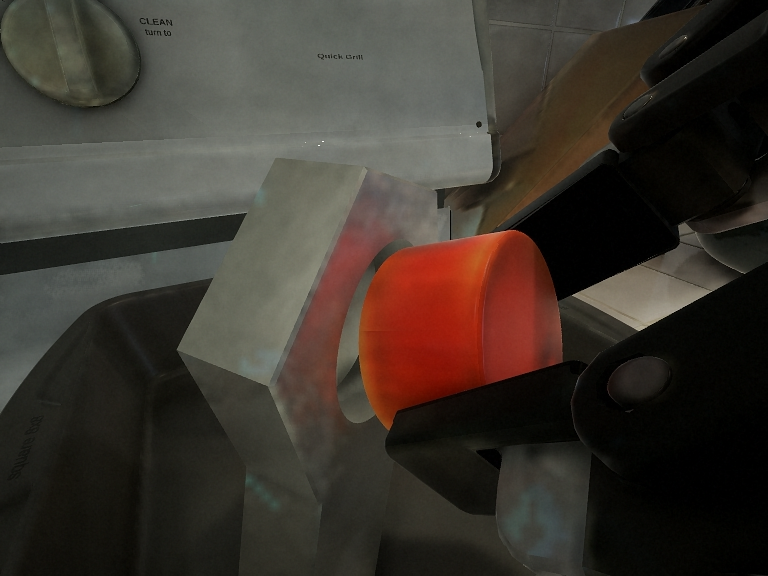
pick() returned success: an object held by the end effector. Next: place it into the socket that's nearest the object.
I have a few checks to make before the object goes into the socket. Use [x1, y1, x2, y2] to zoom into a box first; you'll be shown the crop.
[300, 160, 680, 540]
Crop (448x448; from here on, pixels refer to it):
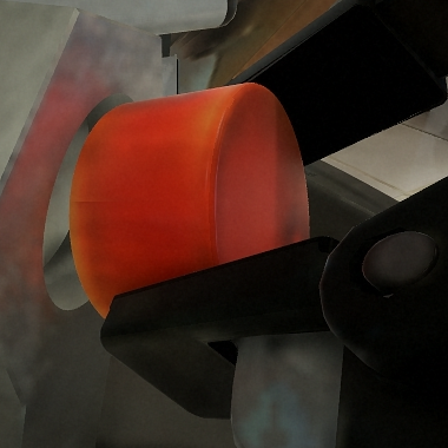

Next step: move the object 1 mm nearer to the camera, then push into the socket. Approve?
No. That move goes the wrong way. Swing the object's rear end 12 degrees toward the bottom of the picture and 18 degrees further from the camera, pivoting on its leading end. Move the object 1 mm further from the camera. Then push it straight in.

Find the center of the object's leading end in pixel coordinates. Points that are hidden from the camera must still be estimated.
(143, 213)

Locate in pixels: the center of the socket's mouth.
(102, 201)

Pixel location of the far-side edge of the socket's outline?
(135, 210)

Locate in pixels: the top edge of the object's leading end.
(152, 108)

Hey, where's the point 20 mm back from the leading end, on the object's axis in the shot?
(243, 214)

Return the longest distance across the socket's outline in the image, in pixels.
223 px

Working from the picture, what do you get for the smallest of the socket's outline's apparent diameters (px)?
85 px

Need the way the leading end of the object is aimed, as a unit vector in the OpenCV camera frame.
[-0.77, 0.07, 0.63]

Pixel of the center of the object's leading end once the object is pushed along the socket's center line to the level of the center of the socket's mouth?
(101, 201)

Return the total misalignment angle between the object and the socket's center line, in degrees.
22 degrees
